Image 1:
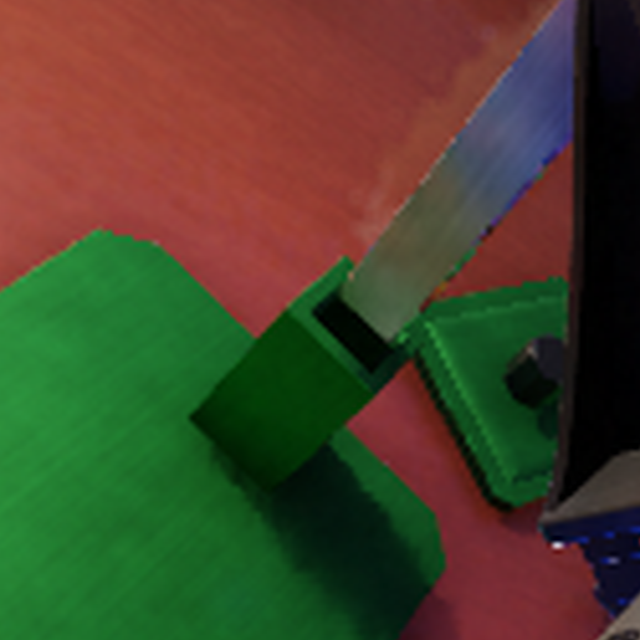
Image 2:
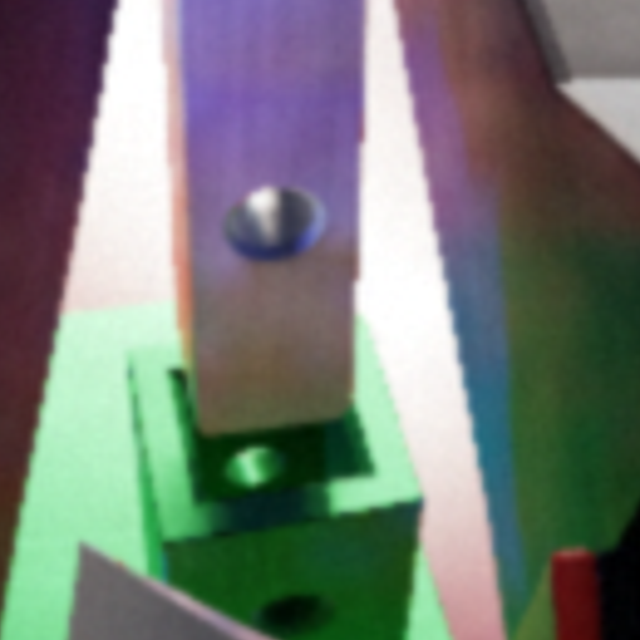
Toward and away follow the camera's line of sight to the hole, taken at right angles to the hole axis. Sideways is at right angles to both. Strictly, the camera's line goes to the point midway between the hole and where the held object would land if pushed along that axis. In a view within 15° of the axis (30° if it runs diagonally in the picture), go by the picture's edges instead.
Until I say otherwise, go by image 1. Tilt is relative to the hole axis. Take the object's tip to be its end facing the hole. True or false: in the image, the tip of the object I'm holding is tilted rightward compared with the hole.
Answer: True
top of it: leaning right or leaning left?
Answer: left
